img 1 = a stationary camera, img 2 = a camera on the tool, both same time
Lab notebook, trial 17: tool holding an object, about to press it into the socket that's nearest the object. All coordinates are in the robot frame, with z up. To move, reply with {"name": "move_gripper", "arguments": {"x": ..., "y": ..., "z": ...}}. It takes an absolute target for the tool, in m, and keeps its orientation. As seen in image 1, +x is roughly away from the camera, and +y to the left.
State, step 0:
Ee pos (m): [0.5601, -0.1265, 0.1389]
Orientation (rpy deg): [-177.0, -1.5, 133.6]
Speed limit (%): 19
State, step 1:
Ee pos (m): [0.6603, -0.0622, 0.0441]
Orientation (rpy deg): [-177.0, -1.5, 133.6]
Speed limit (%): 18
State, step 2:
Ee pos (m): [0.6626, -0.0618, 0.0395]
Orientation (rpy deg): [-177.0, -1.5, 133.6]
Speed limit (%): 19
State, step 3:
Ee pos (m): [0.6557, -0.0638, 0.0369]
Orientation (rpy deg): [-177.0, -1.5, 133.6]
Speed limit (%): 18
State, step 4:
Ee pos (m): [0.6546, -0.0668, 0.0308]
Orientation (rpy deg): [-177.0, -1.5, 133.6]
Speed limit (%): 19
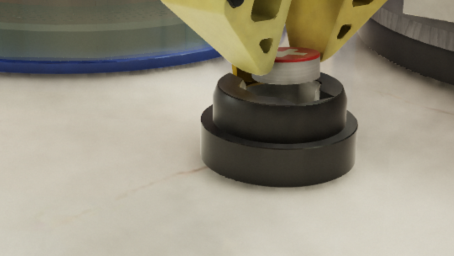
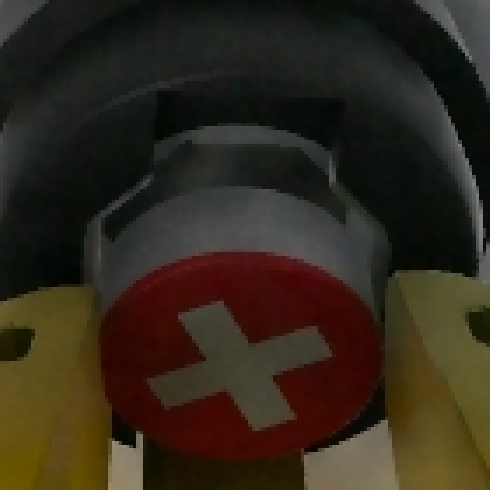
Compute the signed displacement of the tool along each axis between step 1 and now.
[-0.0057, -0.0046, -0.0133]
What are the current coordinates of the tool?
[0.6546, -0.0668, 0.0308]
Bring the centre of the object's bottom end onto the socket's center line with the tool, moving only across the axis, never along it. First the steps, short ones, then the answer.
Now at [0.6546, -0.0668, 0.0308]
Move by [0.0001, 0.0005, 0.0000]
x: 0.6546 + 0.0001 = 0.6547
y: -0.0668 + 0.0005 = -0.0663
z: 0.0308 + 0.0000 = 0.0308
Answer: {"name": "move_gripper", "arguments": {"x": 0.6547, "y": -0.0663, "z": 0.0308}}
